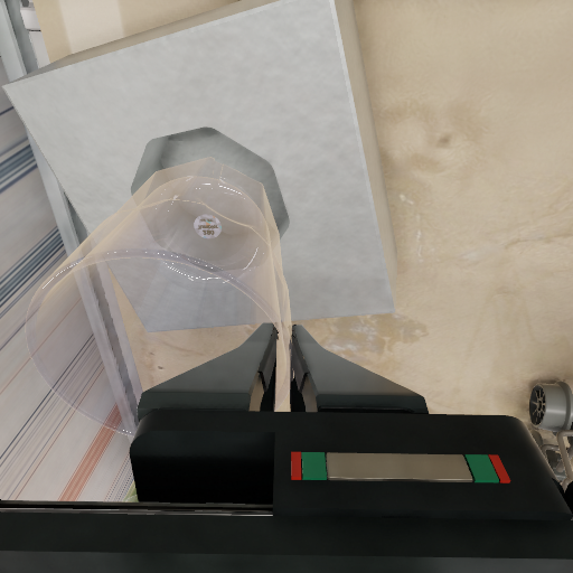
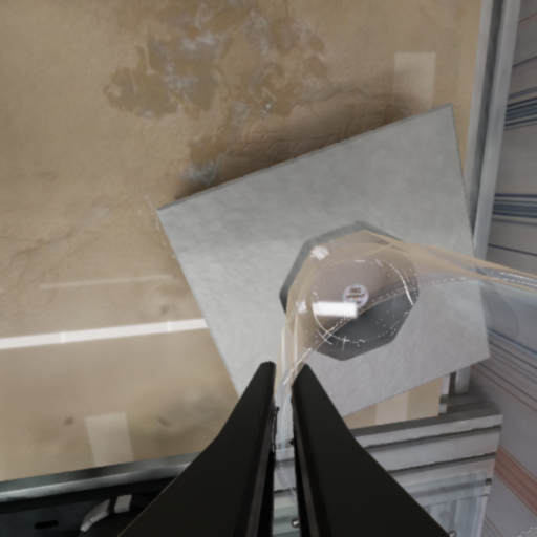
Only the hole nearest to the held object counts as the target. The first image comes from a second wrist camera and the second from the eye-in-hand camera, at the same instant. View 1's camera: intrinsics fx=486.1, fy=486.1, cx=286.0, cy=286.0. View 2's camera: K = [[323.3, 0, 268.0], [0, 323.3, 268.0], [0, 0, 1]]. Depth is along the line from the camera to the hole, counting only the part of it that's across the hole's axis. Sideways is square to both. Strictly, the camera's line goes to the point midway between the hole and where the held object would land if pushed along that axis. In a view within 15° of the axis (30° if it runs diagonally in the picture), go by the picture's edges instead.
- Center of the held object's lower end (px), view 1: (208, 223)
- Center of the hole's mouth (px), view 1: (209, 207)
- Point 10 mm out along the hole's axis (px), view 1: (201, 218)
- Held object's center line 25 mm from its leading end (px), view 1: (199, 252)
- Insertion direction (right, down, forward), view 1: [0.20, -0.61, 0.76]
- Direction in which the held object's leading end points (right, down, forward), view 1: [0.04, -0.59, 0.80]
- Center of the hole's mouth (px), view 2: (351, 294)
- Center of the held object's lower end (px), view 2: (353, 293)
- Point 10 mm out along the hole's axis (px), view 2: (359, 301)
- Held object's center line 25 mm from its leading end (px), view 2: (368, 316)
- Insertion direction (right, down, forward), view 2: [-0.15, -0.25, 0.96]
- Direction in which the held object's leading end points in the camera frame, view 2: [0.01, -0.30, 0.95]
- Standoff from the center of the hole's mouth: 8.2 mm
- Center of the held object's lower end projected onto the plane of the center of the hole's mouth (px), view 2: (347, 288)
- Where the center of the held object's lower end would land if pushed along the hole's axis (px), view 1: (214, 214)
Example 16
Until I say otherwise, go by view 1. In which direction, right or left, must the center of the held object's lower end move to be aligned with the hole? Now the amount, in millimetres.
3.8 mm left
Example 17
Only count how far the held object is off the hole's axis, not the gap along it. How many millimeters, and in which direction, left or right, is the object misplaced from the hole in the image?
3.8 mm, right
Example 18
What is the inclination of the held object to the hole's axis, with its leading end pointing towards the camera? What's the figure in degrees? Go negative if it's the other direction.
-7
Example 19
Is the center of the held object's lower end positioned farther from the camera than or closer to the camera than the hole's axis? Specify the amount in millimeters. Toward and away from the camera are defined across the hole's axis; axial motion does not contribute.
1.7 mm farther
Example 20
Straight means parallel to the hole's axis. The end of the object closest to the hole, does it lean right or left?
It leans left.
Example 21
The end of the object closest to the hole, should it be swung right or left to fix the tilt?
It should be swung right.
